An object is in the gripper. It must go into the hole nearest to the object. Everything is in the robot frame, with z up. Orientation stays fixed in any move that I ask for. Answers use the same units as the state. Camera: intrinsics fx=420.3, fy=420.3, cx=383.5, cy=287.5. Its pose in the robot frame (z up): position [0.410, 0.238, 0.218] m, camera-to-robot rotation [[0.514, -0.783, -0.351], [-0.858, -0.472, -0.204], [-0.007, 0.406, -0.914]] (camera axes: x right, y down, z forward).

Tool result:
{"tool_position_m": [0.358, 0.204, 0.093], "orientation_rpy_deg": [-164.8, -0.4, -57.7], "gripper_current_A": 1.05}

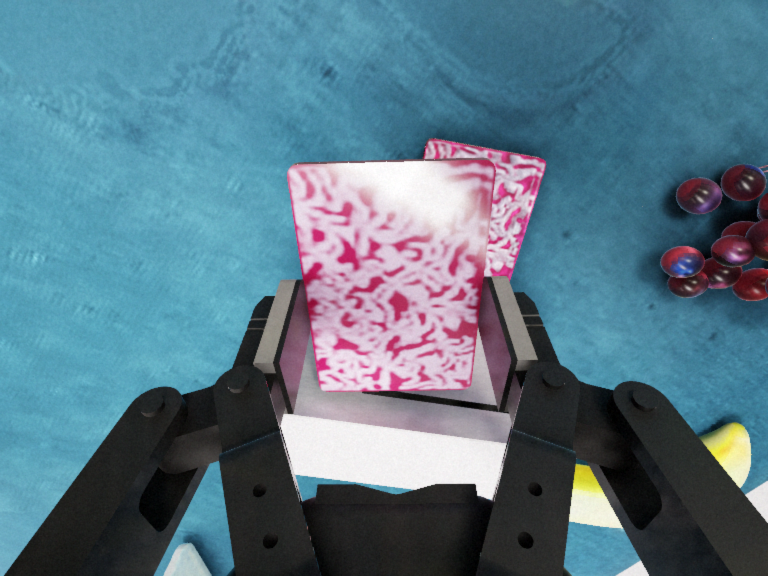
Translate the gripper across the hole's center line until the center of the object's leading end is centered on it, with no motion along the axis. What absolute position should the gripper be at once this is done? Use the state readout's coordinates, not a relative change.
[0.366, 0.182, 0.086]
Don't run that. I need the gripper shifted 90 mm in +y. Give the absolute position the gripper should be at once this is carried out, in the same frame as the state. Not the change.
[0.358, 0.294, 0.093]
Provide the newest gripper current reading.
1.05 A
